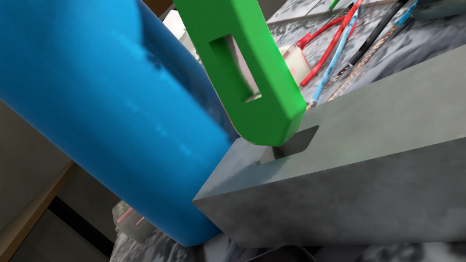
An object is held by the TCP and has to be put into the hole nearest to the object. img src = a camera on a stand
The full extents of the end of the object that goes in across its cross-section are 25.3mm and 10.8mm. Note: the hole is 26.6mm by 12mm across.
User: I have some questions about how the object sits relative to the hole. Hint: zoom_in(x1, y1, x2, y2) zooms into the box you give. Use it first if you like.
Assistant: zoom_in(140, 0, 400, 260)
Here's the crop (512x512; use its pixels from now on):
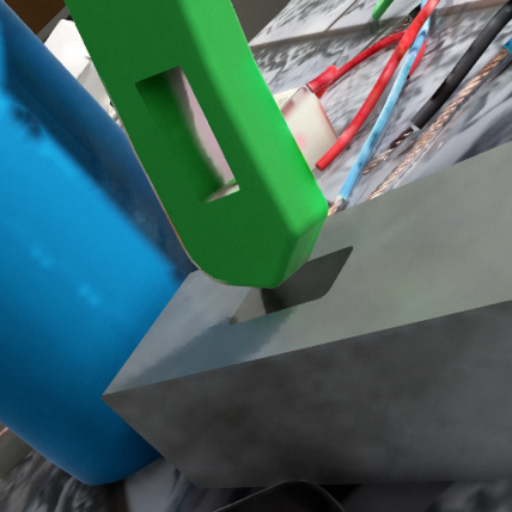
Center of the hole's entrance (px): x=287, y=287
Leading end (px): x=273, y=277
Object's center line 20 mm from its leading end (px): x=222, y=167
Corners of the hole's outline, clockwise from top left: x=256, y=279, x=356, y=243, x=325, y=296, x=226, y=326
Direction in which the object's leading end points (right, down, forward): [0.42, 0.87, 0.24]
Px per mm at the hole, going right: 5.9
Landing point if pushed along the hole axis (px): x=291, y=295
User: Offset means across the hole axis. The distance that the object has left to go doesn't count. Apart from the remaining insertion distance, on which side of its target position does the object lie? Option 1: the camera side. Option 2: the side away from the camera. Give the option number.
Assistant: 1
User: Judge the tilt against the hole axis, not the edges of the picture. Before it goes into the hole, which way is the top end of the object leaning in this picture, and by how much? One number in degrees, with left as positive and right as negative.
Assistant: -18.3°
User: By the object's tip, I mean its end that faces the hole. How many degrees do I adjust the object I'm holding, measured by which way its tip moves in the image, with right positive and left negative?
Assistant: 18.3°
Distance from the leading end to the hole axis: 4 mm
